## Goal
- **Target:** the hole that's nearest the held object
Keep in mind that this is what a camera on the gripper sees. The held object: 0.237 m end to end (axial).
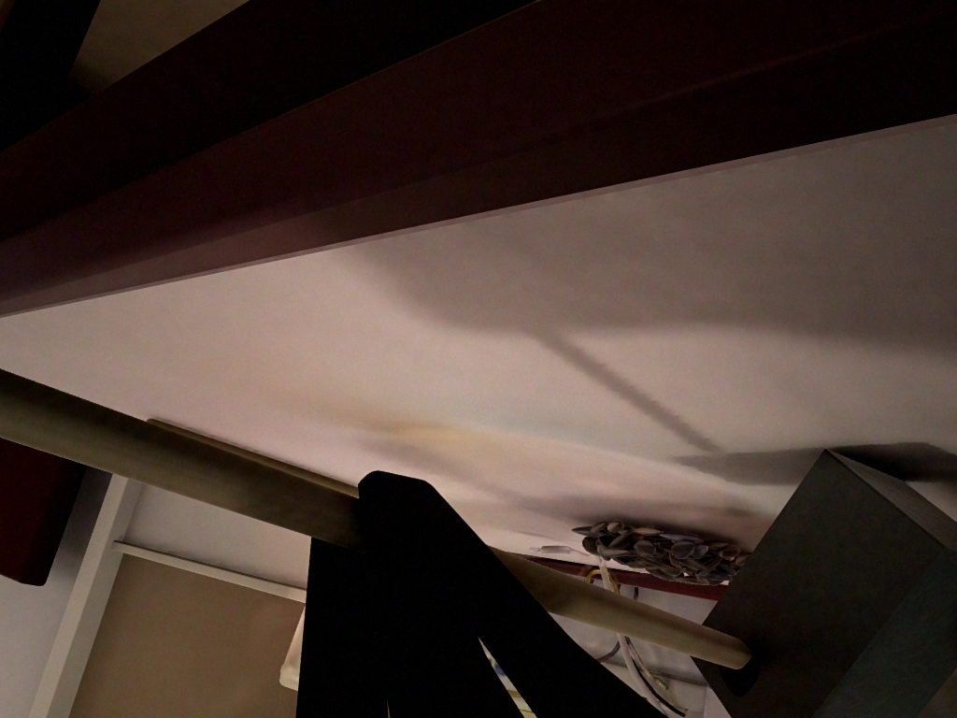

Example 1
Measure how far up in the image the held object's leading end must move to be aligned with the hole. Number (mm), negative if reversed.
-3.6
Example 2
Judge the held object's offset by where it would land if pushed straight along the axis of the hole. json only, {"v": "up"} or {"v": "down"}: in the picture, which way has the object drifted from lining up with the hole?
{"v": "up"}
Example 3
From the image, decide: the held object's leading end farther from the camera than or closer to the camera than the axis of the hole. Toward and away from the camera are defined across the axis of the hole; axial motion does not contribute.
Closer
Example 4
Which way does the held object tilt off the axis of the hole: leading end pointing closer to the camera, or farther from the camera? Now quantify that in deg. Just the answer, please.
Farther, 21°
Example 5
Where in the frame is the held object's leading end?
(738, 654)
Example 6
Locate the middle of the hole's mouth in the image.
(739, 669)
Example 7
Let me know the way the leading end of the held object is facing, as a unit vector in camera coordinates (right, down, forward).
[0.60, 0.38, 0.70]
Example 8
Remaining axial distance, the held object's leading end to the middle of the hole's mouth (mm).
2.2 mm
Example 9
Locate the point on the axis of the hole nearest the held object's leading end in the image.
(733, 667)
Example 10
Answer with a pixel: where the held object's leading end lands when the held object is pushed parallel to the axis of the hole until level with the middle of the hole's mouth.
(744, 656)
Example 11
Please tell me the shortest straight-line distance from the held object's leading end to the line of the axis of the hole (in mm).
3.9 mm
